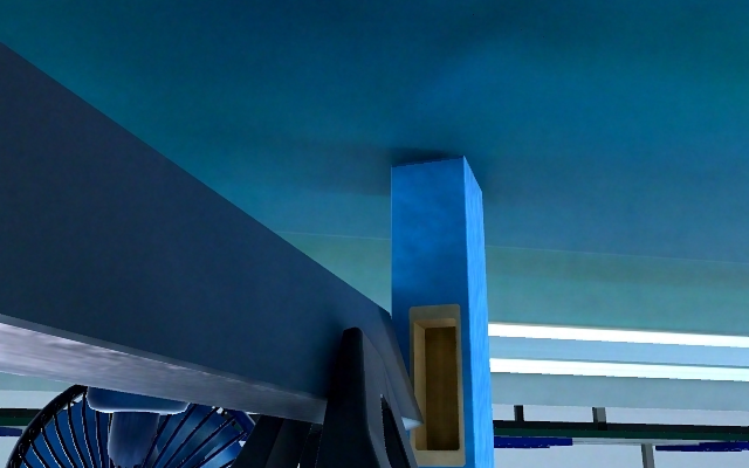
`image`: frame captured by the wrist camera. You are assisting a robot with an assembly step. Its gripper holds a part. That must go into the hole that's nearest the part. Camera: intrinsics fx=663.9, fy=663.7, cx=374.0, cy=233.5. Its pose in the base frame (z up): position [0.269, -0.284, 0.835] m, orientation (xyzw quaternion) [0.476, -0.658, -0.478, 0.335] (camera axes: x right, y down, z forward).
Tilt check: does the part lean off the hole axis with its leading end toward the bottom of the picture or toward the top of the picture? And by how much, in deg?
1 degree down
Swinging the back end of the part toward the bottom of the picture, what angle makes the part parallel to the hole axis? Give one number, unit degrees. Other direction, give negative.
1
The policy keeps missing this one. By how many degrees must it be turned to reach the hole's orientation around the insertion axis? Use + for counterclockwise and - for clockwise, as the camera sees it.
-18°
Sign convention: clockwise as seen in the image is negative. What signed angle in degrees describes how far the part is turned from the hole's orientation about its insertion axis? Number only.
18
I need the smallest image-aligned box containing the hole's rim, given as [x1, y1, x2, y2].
[413, 317, 459, 450]
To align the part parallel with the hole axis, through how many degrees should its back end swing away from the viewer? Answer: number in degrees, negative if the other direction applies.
-1
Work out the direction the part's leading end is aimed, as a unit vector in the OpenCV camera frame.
[0.33, 0.32, 0.89]
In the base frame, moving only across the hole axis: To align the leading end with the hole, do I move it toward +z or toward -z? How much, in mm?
3.2 mm +z
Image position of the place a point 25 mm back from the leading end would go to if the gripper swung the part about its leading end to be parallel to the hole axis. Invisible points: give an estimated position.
(360, 359)
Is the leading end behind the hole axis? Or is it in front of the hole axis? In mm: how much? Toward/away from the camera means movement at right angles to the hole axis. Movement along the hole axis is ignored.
13.0 mm behind
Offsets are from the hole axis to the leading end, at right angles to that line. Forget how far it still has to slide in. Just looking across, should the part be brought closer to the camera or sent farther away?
closer
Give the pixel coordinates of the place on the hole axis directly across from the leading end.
(434, 382)
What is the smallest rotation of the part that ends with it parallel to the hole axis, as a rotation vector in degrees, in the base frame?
[0, -1, 0]
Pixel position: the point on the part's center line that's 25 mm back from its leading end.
(359, 358)
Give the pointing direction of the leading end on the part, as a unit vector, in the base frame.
[-1.00, -0.01, 0.02]
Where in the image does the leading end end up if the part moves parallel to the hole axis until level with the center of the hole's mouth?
(391, 372)
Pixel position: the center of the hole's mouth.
(435, 382)
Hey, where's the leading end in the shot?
(390, 372)
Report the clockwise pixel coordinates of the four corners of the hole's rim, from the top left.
(413, 320), (455, 317), (459, 450), (415, 450)
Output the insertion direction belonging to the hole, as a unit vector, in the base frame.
[-1.00, 0.00, 0.00]
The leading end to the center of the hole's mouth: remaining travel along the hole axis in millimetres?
Can't tell exactly when looking along the axis: about 0 to 17 mm. A side view would help.
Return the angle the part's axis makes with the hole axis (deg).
1
